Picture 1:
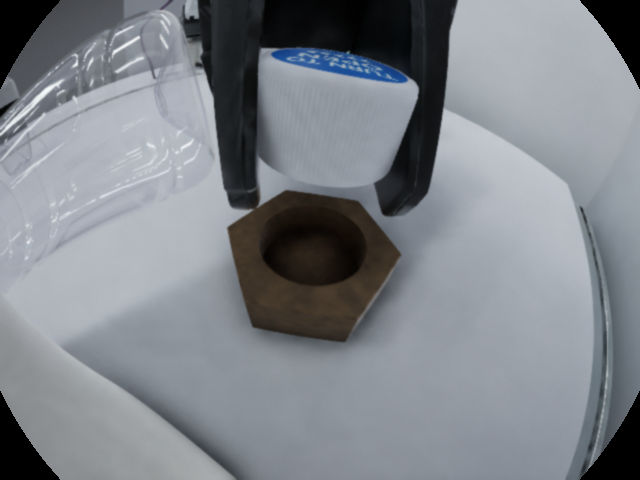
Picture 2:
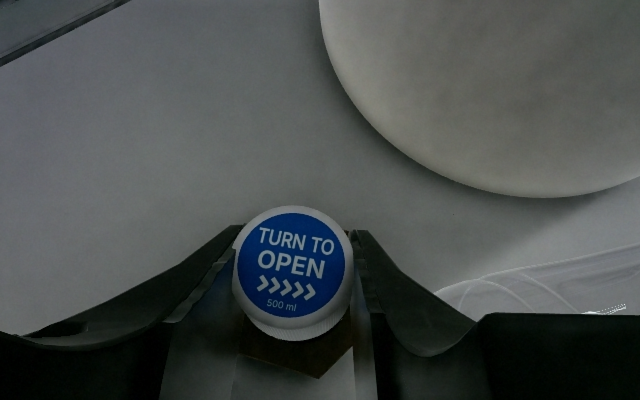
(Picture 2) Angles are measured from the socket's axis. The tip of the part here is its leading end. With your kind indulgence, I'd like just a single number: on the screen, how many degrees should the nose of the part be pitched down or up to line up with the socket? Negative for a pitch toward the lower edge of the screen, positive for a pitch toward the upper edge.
+7°
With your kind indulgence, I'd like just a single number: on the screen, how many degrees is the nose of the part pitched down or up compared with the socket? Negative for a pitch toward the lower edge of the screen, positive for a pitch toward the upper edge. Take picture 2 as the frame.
-7°
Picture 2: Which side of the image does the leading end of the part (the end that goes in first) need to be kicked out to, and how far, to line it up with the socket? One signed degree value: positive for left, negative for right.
2°
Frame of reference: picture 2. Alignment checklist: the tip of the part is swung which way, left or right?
right
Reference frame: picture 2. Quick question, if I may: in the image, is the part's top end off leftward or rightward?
It is off 2° leftward.
